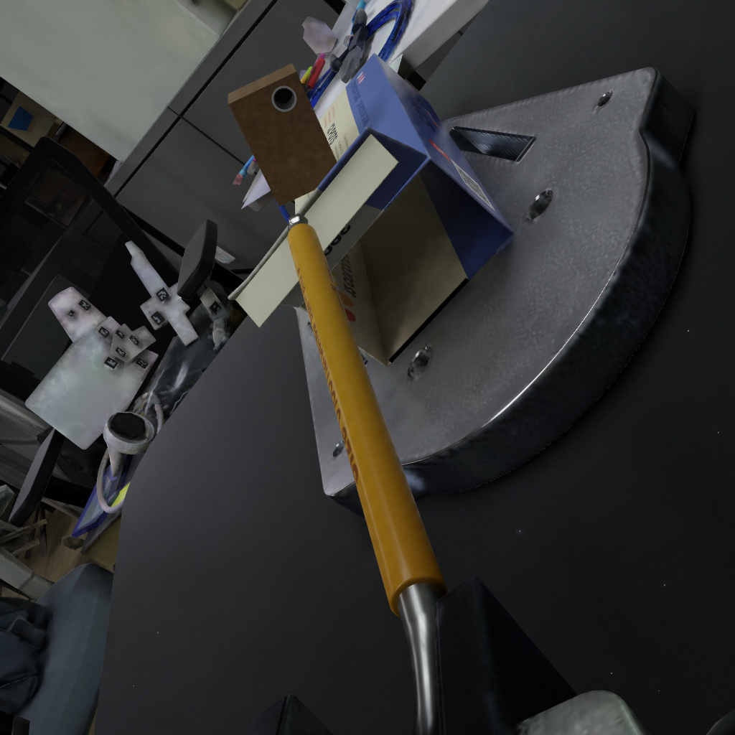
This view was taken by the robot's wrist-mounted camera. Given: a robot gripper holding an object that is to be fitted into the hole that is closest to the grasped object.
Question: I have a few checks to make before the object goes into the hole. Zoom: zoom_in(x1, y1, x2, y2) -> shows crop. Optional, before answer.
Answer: zoom_in(160, 50, 390, 280)
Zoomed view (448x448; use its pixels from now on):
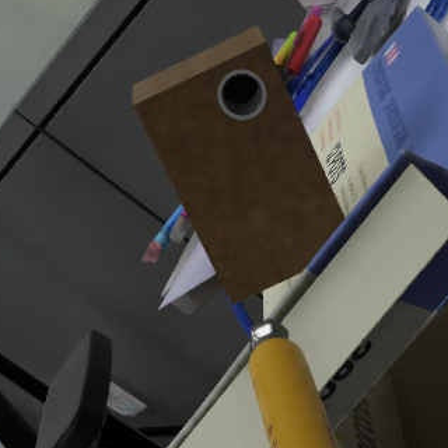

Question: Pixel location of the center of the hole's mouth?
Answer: (242, 94)

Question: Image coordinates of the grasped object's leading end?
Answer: (267, 334)

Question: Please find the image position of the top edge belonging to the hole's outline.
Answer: (241, 73)

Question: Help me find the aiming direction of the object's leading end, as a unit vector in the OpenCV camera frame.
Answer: [-0.18, -0.49, 0.85]

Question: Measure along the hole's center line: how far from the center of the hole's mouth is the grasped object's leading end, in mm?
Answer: Hard to tell when looking along the axis: roughly 134 to 173 mm. A look from the side would settle it.

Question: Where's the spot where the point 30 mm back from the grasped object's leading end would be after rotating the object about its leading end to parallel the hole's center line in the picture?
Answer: (284, 404)

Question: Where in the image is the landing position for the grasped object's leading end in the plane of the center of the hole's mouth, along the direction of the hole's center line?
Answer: (221, 143)

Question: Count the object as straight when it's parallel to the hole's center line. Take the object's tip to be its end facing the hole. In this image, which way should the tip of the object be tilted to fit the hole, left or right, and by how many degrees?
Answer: Right, 2.3 degrees

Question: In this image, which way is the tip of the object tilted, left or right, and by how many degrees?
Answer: Left, 2.3 degrees

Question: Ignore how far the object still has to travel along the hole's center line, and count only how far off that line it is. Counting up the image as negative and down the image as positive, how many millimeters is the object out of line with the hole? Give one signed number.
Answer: +10 mm

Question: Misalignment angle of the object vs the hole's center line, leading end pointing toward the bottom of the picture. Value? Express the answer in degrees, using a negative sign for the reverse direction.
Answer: -3.6

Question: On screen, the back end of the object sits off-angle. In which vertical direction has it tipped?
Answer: Down
